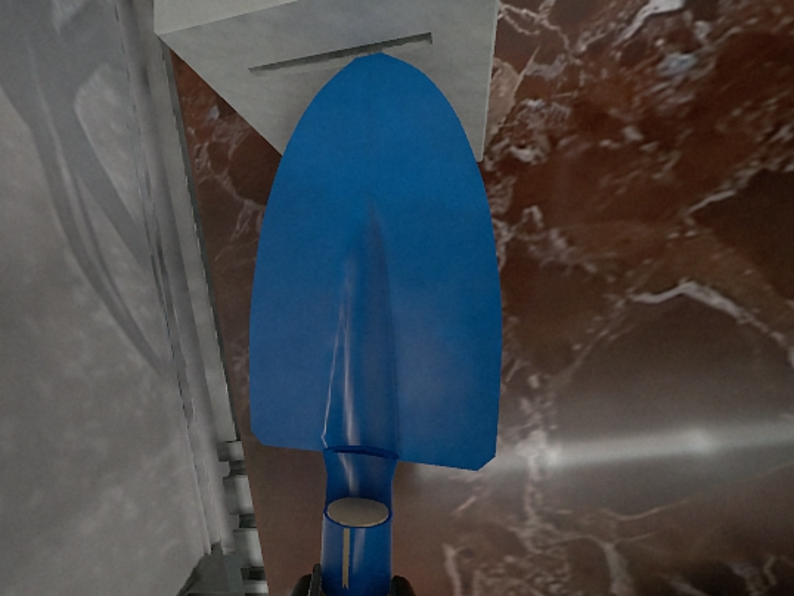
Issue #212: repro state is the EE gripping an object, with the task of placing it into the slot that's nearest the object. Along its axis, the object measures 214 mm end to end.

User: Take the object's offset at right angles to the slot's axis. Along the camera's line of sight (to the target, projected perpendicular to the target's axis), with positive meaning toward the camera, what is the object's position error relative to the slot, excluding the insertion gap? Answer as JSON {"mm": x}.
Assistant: {"mm": 4}

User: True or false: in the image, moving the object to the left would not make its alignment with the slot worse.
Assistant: True

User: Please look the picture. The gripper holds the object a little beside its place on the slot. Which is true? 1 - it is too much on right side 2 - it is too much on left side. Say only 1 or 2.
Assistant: 1

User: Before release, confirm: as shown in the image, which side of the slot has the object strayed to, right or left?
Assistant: Right

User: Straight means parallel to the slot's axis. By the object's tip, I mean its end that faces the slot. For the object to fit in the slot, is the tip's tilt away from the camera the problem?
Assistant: Yes

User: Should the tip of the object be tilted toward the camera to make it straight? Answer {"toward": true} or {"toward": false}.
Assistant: {"toward": true}

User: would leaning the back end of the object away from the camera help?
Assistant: yes
